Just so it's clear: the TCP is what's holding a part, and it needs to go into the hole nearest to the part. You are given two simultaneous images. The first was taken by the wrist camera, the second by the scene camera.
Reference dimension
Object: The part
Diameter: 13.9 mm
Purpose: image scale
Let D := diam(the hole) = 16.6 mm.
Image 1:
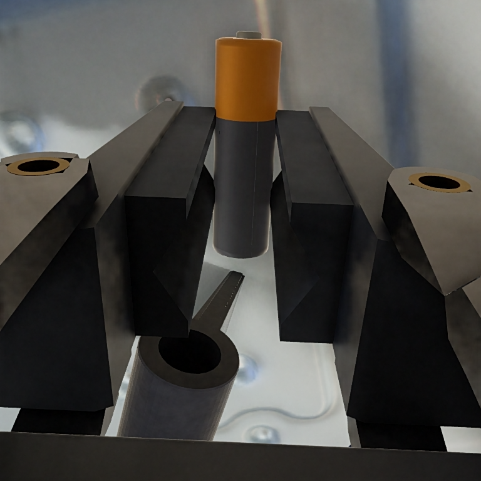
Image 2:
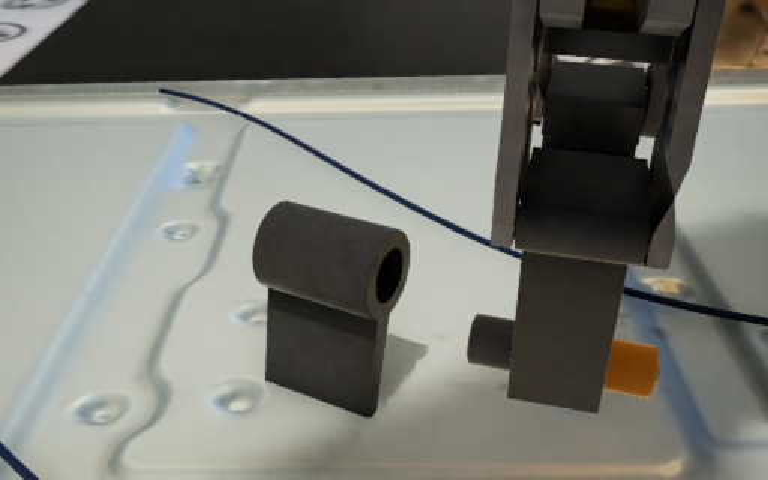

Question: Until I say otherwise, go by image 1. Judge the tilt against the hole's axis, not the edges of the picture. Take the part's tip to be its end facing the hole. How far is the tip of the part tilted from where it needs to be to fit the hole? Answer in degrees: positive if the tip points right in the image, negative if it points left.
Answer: +13.7°
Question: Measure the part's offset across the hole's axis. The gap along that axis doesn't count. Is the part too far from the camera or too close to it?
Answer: Too far from the camera, by 9.4 mm.
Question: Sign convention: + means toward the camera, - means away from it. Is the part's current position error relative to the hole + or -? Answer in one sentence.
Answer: The error is -.
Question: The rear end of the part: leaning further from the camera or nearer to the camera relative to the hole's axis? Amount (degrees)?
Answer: 1.9° further
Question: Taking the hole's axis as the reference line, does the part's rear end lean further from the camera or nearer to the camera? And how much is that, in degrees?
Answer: 1.9° further
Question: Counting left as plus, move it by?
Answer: 4.7 mm
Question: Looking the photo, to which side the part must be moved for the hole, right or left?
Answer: Left
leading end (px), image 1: (240, 249)
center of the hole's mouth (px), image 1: (190, 350)
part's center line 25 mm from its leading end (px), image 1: (244, 151)
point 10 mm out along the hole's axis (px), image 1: (199, 320)
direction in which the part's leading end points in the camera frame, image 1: [-0.04, 0.91, 0.41]
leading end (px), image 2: (469, 337)
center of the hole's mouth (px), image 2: (389, 275)
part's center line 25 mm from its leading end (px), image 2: (561, 354)
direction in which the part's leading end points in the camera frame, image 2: [-0.97, -0.16, 0.19]
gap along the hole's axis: 27.8 mm
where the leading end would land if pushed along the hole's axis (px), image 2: (381, 310)
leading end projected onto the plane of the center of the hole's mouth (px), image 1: (213, 333)
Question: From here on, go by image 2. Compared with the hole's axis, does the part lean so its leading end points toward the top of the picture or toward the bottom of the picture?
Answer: down
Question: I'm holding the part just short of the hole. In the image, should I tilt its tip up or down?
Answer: Up
